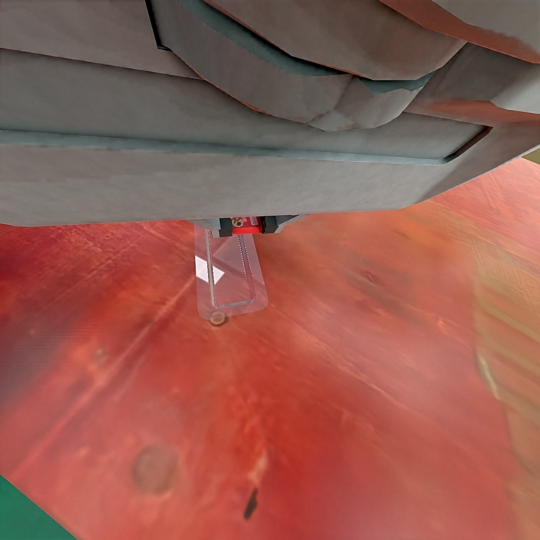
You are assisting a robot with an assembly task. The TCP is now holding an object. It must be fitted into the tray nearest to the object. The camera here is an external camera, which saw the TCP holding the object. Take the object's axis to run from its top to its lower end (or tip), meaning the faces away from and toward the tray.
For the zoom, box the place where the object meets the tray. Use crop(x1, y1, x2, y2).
crop(120, 160, 340, 380)
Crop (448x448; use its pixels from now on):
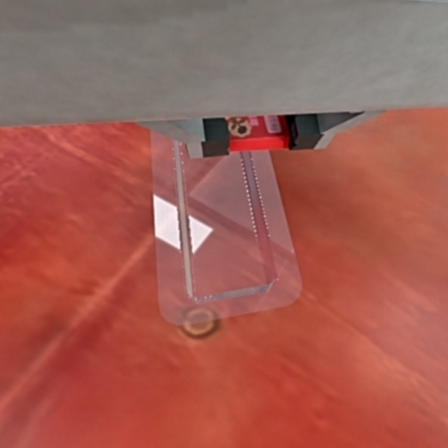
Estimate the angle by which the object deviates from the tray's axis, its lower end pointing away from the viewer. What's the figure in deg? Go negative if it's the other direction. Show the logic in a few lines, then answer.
Lower end at (256, 133)
10 mm back along its center line: (257, 116)
If it were straight, that would be at (257, 114)
The difference has a component of 2.3 px toward the viewer
At about 1.87 px/mm, that's 2.3 / 1.87 = 1.2 mm
Its top leans asin(1.2 / 10) = 7° that way, so its lower end points away from the viewer
Answer: 7
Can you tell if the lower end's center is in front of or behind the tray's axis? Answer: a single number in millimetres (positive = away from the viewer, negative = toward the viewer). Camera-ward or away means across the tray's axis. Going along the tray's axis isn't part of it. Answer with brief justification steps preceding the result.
Lower end at (256, 133), tray at (212, 147)
Gap along the axis ≈ 5.4 mm
Pushed straight in, it lands at (255, 142)
Its miss has a component of 6.7 px away from the viewer
Scale that way ≈ 1.83 px/mm
Offset = 6.7 / 1.83 = 3.7 mm
Answer: 3.7
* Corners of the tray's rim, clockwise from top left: (165, 52), (227, 53), (278, 282), (187, 298)
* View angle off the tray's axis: 43°
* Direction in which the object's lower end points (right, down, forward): [-0.20, 0.40, 0.90]
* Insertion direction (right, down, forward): [-0.18, 0.51, 0.84]
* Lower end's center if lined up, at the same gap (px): (211, 137)
